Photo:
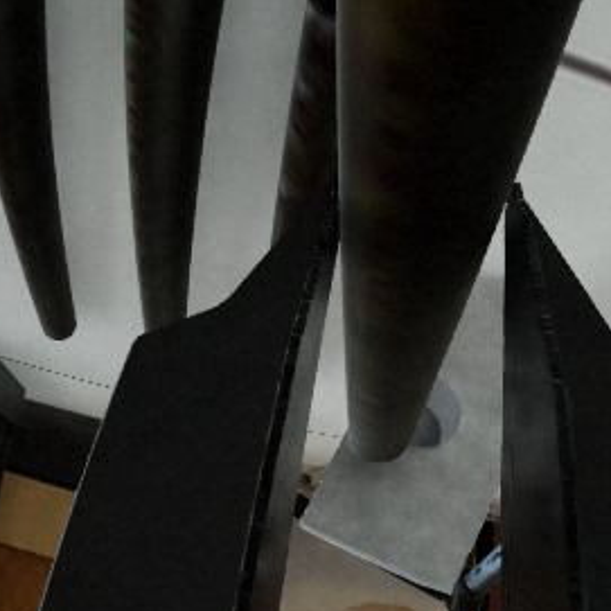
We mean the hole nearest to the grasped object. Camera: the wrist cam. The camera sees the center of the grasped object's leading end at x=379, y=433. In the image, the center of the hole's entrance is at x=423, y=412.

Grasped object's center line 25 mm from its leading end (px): x=382, y=415
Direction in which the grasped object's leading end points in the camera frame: [-0.10, 0.49, 0.87]
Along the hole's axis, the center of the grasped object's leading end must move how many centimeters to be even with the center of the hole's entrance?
Hard to tell when looking along the axis: about 0 to 1.7 cm. A side view would settle it.
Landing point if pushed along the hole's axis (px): x=378, y=435
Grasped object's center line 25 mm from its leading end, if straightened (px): x=388, y=417
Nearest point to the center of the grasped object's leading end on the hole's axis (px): x=425, y=410
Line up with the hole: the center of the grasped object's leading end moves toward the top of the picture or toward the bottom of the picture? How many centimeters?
Up, 0.7 cm
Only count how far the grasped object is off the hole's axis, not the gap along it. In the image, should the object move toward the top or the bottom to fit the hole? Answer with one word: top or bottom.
top
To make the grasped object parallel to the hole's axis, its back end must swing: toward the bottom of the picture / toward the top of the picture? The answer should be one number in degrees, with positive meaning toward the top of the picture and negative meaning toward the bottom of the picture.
-1
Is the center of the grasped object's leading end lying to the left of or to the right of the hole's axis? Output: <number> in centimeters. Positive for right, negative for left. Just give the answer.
-1.3
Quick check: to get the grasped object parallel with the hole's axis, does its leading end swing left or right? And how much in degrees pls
Left, 3°
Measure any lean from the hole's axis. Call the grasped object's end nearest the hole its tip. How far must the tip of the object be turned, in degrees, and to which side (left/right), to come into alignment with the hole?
3 degrees, left
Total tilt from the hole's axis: 4°
